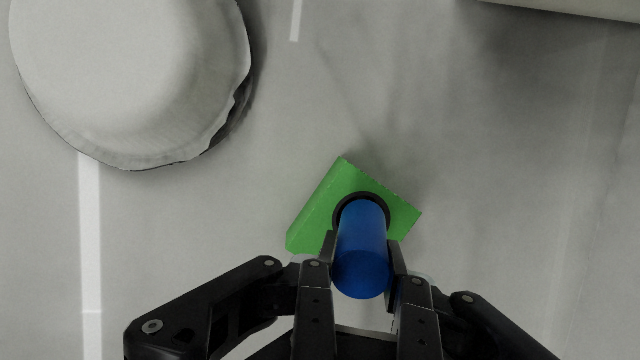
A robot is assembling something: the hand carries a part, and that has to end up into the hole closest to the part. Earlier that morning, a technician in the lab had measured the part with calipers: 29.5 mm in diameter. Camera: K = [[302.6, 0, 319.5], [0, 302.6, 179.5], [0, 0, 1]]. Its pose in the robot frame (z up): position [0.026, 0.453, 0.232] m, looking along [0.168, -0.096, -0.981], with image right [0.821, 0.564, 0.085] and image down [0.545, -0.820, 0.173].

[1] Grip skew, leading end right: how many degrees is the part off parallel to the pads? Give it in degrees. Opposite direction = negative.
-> +1
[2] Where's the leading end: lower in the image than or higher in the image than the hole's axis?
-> Higher
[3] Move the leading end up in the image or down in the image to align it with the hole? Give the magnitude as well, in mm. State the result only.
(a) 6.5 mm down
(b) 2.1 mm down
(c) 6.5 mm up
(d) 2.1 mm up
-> b
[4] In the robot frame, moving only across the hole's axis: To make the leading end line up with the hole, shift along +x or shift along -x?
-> +x
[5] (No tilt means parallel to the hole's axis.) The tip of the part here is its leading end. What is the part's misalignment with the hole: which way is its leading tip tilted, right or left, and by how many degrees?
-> Right, 14 degrees
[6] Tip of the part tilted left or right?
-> Right
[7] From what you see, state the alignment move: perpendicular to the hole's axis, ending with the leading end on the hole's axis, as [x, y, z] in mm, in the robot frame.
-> [1.2, -1.7, 0.0]
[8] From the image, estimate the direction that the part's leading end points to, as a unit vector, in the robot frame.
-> [0.10, 0.27, -0.96]
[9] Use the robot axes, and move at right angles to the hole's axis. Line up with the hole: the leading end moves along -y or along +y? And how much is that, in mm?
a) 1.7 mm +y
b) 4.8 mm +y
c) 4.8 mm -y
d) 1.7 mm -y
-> d
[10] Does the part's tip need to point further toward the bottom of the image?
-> Yes
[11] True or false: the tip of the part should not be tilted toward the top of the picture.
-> True
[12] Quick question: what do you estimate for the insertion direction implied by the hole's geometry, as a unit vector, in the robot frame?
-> [0.00, 0.00, -1.00]
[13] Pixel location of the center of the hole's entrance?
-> [361, 220]
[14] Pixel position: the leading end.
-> [362, 219]
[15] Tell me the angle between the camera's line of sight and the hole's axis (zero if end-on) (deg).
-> 22 degrees
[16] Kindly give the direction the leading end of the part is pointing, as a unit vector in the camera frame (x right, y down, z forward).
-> [0.15, -0.33, 0.93]
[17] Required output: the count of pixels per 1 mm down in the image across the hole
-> 1.4
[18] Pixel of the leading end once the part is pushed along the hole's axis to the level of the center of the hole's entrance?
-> [361, 217]
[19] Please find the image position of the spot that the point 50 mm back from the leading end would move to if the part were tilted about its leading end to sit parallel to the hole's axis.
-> [384, 248]
